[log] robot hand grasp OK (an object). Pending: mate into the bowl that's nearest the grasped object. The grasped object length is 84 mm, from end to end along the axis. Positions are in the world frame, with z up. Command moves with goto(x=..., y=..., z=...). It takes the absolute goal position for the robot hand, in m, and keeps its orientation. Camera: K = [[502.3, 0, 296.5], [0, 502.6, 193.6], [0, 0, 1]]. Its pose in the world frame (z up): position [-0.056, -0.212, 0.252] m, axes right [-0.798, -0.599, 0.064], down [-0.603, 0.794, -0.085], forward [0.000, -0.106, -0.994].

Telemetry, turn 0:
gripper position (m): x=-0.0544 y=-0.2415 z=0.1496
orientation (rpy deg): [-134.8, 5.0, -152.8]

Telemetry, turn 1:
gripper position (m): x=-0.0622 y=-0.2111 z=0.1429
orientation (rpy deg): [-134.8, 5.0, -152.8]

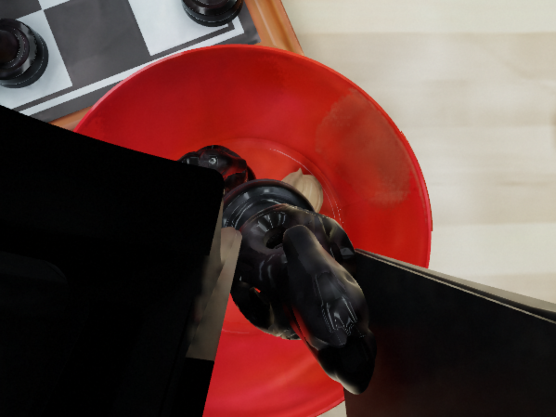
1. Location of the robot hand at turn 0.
x=-0.0544 y=-0.2415 z=0.1496
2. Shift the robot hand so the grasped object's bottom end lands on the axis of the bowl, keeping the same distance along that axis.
goto(x=-0.0549, y=-0.2061, z=0.1429)
